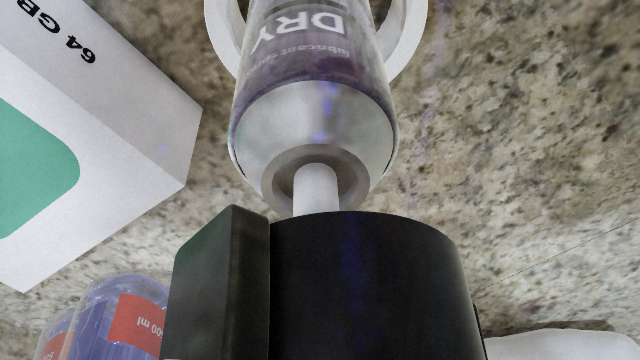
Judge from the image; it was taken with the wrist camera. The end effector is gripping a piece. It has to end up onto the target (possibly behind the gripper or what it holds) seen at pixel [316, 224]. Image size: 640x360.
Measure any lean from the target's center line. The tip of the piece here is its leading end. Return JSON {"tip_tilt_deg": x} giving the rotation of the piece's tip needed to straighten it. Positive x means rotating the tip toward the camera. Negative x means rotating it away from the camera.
{"tip_tilt_deg": -10.3}
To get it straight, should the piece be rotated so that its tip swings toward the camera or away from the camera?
Away from the camera
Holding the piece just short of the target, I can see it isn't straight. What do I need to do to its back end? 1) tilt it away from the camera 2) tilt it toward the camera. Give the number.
2
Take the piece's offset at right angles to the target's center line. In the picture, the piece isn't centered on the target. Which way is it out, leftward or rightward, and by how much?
Rightward, 4 mm
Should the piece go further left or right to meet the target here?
left
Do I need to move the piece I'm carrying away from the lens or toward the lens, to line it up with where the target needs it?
I need to move it away from the lens.
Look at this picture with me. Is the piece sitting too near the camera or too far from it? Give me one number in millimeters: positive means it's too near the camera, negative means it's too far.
+9 mm
